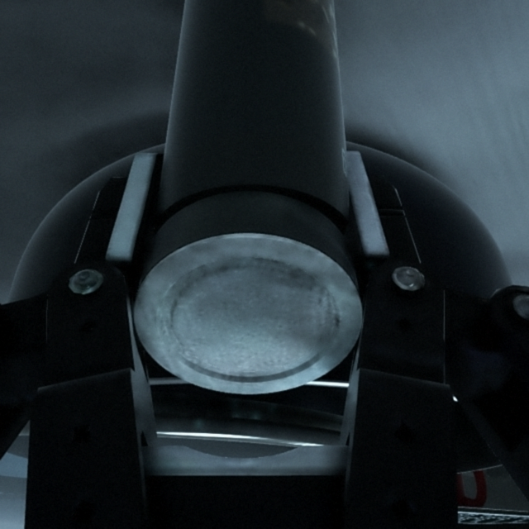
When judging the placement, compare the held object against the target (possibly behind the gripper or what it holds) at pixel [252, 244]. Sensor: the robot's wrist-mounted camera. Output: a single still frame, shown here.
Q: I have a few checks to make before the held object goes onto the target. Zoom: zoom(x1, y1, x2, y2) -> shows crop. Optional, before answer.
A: zoom(100, 30, 430, 360)
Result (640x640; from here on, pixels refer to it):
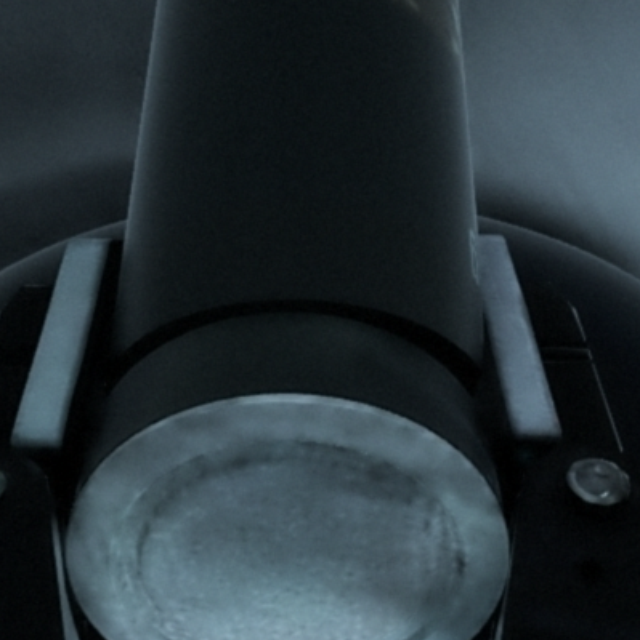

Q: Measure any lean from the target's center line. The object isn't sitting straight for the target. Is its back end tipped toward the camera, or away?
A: Toward

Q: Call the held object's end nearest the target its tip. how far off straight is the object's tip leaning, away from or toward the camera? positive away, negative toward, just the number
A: +21°

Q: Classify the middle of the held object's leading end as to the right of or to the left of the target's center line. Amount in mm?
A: left, 0.4 mm

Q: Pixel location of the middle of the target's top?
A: [296, 416]

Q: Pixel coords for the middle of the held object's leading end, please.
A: [289, 481]

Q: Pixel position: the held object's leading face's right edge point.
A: [490, 488]

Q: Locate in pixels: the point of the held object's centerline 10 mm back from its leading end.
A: [287, 552]

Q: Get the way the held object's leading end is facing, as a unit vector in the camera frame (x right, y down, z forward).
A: [0.00, -0.65, 0.76]

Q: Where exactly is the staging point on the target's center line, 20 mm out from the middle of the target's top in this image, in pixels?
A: [290, 594]

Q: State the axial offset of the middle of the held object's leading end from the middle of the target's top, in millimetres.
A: 7.9 mm

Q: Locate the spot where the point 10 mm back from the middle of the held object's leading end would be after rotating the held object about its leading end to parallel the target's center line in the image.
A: [286, 573]

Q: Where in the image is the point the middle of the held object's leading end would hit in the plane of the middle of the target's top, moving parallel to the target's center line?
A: [292, 415]
